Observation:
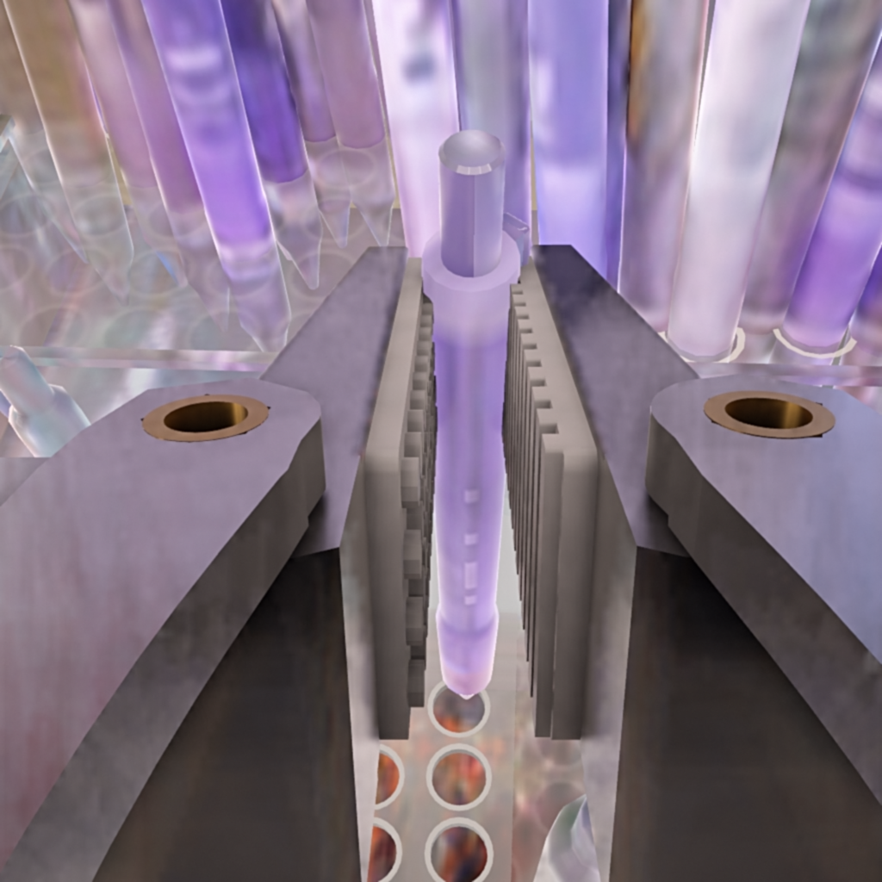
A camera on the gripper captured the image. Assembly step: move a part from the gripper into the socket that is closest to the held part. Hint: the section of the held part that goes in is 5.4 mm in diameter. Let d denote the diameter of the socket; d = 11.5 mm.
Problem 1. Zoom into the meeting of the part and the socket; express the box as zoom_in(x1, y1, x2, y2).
zoom_in(420, 640, 550, 770)
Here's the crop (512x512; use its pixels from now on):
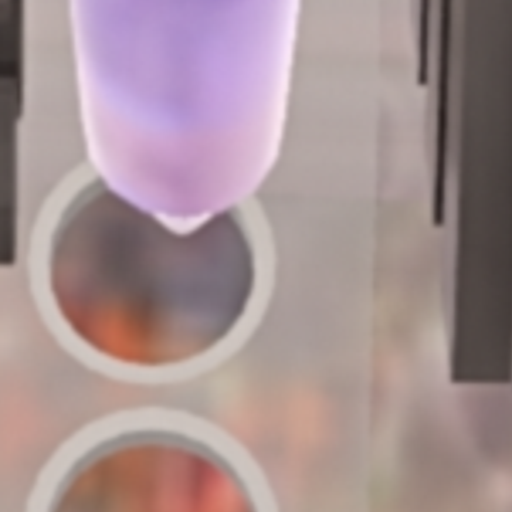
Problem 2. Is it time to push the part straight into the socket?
Yes. It's lined up and straight, so push it straight in.
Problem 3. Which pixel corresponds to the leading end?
(182, 222)
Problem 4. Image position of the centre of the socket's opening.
(151, 260)
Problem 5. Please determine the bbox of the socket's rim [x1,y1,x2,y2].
[48, 160, 255, 364]
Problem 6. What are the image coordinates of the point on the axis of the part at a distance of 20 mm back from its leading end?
(183, 93)
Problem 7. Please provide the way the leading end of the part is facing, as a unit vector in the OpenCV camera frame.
[0.02, 0.56, 0.83]
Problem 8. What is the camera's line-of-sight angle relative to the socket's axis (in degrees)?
19
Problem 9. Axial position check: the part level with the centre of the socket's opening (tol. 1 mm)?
Yes
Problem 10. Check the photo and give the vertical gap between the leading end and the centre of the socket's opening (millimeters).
0.7
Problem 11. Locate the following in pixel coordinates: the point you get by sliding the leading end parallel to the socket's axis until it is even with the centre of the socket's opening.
(182, 226)
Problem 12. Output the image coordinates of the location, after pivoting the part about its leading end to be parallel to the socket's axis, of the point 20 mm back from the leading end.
(178, 84)
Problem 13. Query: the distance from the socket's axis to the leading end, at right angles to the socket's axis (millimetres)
2.6
